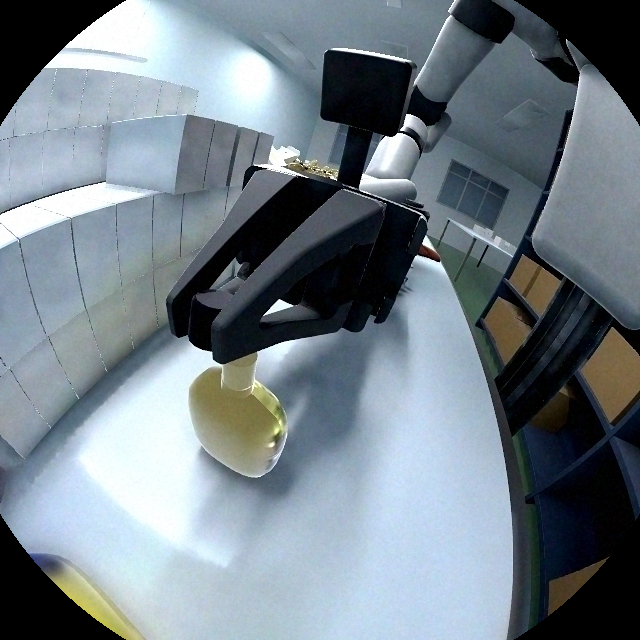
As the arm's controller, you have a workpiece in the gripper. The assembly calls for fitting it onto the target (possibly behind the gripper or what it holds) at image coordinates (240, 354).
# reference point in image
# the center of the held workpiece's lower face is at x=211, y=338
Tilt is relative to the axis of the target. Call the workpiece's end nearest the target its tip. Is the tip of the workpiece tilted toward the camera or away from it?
toward
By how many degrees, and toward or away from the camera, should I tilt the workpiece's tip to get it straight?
9 degrees, away from the camera.
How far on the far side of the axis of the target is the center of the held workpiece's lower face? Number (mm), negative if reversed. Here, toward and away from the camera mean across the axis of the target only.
2.6
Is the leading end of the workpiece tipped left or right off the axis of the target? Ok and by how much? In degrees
left, 6 degrees
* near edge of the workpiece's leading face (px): x=209, y=353
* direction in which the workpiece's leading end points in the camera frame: [-0.33, 0.86, 0.39]
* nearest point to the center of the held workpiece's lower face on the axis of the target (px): x=240, y=346
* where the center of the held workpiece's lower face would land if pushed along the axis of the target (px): x=211, y=346
